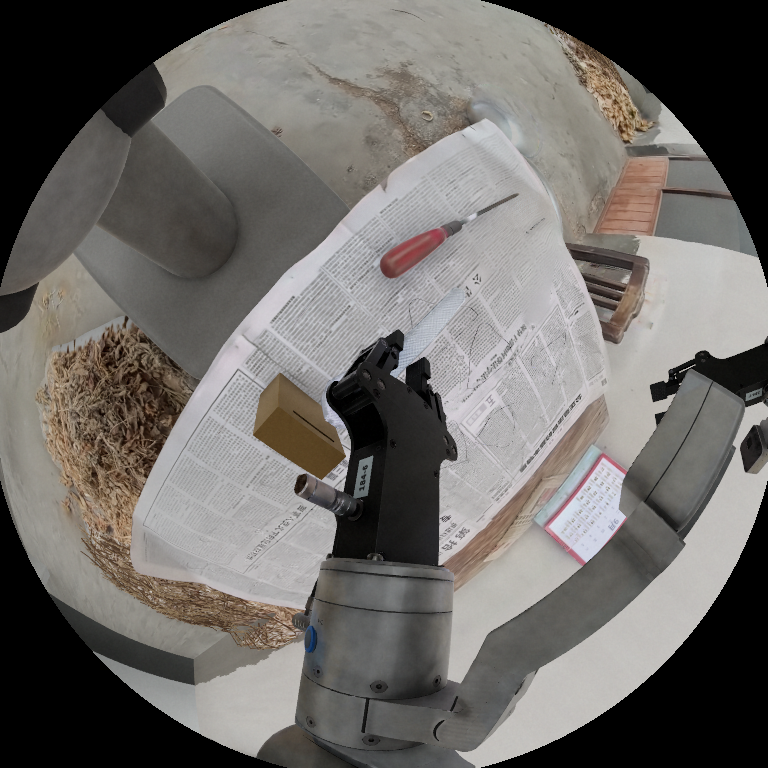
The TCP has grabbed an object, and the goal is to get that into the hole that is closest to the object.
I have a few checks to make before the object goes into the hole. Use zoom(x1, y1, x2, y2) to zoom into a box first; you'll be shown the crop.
zoom(230, 230, 500, 500)
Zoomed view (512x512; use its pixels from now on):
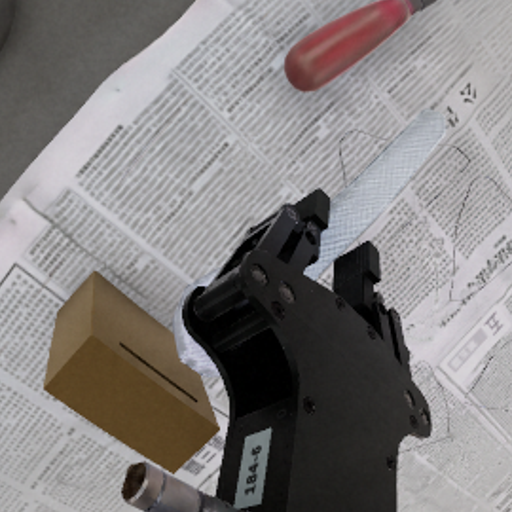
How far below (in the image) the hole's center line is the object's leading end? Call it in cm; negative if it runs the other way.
0.75
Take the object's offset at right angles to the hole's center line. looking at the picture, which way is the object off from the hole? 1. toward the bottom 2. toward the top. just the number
1
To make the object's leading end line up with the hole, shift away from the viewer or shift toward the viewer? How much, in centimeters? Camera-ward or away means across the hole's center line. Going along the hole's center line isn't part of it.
Unclear from this view: probably between 1.00 cm toward and 0.20 cm away. A closer look or another angle would help.
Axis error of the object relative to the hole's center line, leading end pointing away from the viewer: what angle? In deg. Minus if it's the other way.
6
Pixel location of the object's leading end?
(191, 368)
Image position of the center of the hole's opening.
(159, 374)
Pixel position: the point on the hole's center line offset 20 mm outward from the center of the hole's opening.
(193, 340)
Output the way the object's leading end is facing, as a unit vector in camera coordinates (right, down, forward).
[-0.71, 0.70, 0.12]
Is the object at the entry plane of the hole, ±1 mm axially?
No
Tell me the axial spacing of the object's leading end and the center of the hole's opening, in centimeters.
0.93 cm
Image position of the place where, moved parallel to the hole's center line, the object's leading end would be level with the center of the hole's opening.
(176, 383)
